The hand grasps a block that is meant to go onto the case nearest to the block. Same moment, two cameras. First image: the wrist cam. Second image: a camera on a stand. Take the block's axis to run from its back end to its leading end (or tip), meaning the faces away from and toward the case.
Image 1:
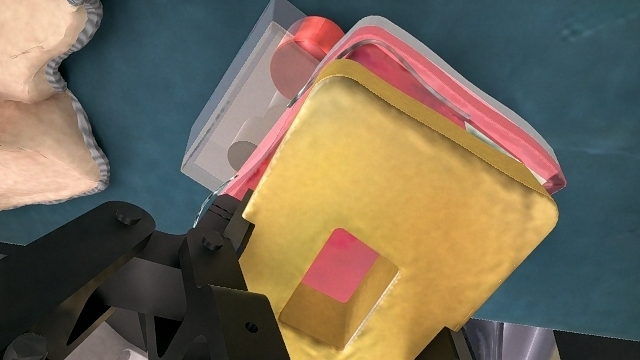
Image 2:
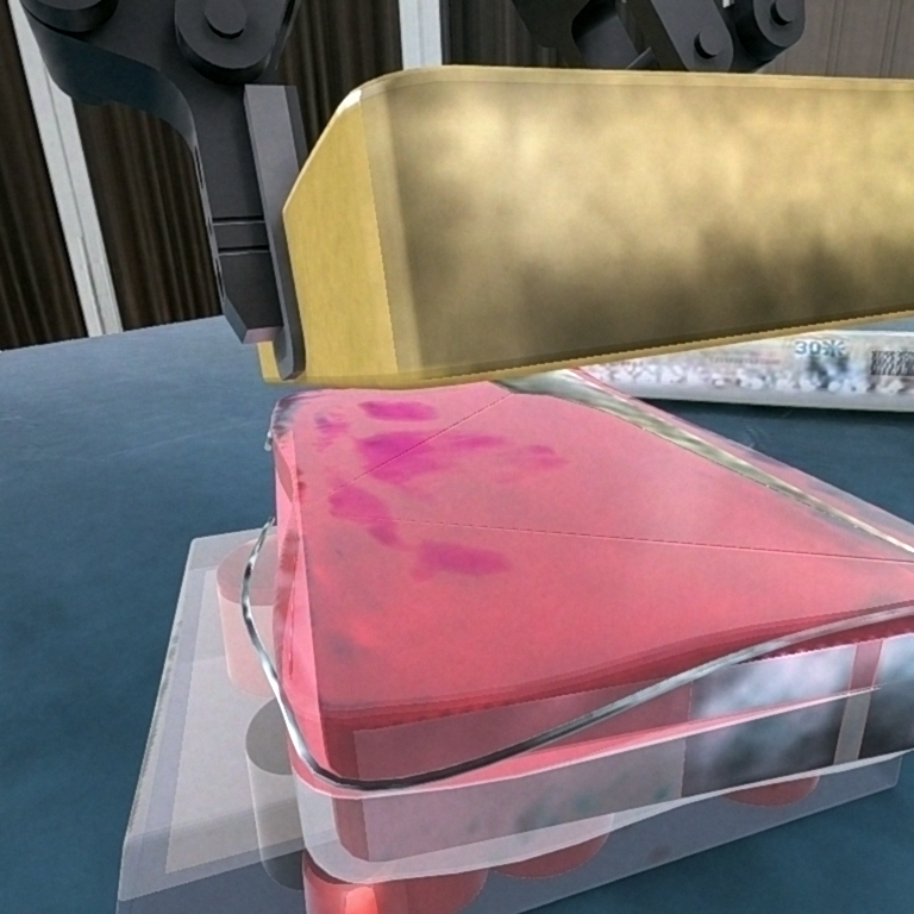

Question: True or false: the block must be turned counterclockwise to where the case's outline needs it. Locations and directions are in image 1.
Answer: False
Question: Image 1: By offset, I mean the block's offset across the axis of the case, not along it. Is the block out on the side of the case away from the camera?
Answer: No
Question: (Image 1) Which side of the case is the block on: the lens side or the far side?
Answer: the lens side
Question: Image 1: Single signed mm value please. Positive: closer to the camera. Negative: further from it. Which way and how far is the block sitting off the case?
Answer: 0.8
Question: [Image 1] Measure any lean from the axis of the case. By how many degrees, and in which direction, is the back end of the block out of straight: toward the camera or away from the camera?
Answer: 11°, toward the camera
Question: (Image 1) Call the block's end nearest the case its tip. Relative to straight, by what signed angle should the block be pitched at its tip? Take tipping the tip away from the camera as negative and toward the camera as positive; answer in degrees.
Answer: +11°
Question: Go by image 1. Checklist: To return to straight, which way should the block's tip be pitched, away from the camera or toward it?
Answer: The tip should be pitched 11° toward the camera.
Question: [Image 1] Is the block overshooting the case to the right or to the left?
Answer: right
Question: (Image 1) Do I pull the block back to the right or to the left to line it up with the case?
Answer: left
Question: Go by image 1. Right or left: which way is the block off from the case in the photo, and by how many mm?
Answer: Right, 0.6 mm
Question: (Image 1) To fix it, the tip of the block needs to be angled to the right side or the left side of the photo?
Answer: It needs to be angled to the right side.
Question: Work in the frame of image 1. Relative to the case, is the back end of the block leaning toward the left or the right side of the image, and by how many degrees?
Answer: Toward the right side, 4 degrees
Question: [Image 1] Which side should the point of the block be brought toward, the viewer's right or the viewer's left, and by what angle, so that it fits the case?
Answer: The viewer's right, 4°
